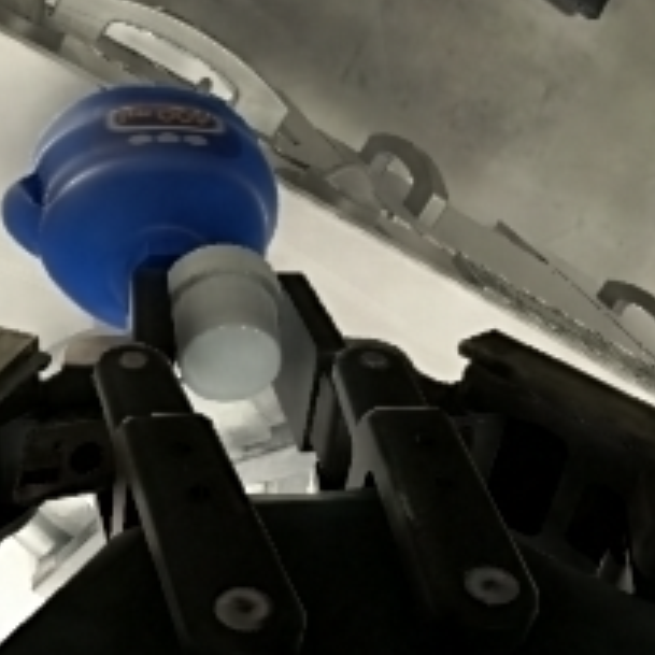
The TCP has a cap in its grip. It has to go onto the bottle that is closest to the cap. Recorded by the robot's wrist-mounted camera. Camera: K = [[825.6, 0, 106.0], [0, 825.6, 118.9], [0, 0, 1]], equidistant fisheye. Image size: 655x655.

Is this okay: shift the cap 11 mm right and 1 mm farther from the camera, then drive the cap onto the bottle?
Not yet. That move goes the wrong way. Swing the cap's rear end 2 deg right and 8 deg closer to the camera, pivoting on its leading end. Shift the cap 11 mm left and 1 mm farther from the camera. Then push it straight on.
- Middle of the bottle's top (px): (168, 293)
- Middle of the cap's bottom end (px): (219, 294)
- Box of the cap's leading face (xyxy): [159, 243, 279, 342]
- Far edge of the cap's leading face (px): (226, 341)
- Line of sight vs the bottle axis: 26 deg
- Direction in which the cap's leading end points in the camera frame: [0.04, -0.37, 0.93]
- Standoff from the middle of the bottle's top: 6 mm
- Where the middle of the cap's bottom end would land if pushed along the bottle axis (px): (216, 281)
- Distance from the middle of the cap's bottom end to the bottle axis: 11 mm
